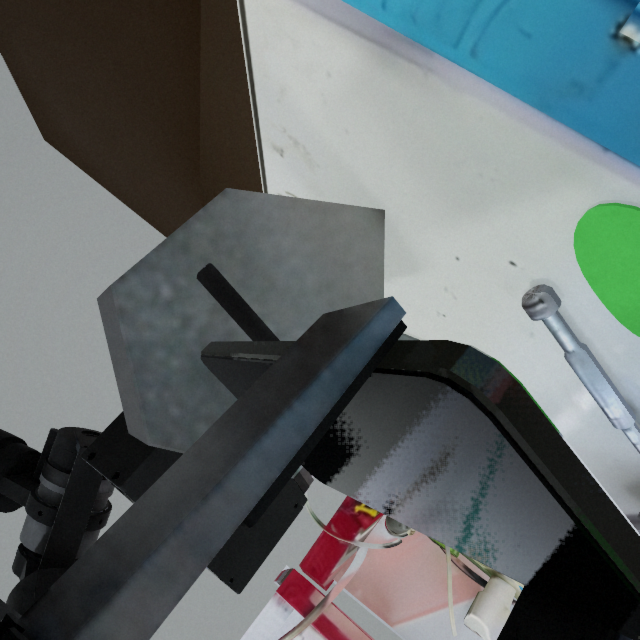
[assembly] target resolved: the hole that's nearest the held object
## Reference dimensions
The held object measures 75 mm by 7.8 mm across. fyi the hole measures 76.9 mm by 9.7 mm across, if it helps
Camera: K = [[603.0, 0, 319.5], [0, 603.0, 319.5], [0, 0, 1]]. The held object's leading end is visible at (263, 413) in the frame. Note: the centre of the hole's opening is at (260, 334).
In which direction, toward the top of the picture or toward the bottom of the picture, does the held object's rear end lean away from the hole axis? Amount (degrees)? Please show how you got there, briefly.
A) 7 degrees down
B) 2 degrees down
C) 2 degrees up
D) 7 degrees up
Leading end at (263, 413)
50 mm back along its center line: (313, 429)
If it were straight, that would be at (317, 422)
The difference has a component of 6.3 px toward the bottom of the picture
At about 3.07 px/mm, that's 6.3 / 3.07 = 2.1 mm
Its rear end leans asin(2.1 / 50) = 2° that way, so its leading end points toward the top of the picture
So: B
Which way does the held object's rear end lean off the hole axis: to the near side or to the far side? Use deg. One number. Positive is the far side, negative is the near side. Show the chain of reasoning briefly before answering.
If it were straight, the held object would be seen about 21° from end-on
It's seen about 20° from end-on
Its rear end leans 21 - 20 = 1° to the near side, so its leading end points to the far side
So: -1
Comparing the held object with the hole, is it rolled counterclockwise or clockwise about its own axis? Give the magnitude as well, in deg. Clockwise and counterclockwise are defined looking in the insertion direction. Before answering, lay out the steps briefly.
Across its leading end, its midline runs from (257, 420) to (269, 406)
Matched to the hole, that would run from (257, 420) to (270, 406)
So it's rolled about 1° counterclockwise
So: 1 degree counterclockwise
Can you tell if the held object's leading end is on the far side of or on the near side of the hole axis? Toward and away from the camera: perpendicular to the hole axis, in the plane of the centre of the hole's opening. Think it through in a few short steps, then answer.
Leading end at (263, 413), hole at (260, 334)
Gap along the axis ≈ 22.1 mm
Pushed straight in, it lands at (245, 409)
Its miss has a component of 13.5 px to the near side
Scale that way ≈ 2.14 px/mm
Offset = 13.5 / 2.14 = 6.3 mm
So: near side
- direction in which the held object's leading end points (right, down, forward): [-0.42, 0.03, 0.91]
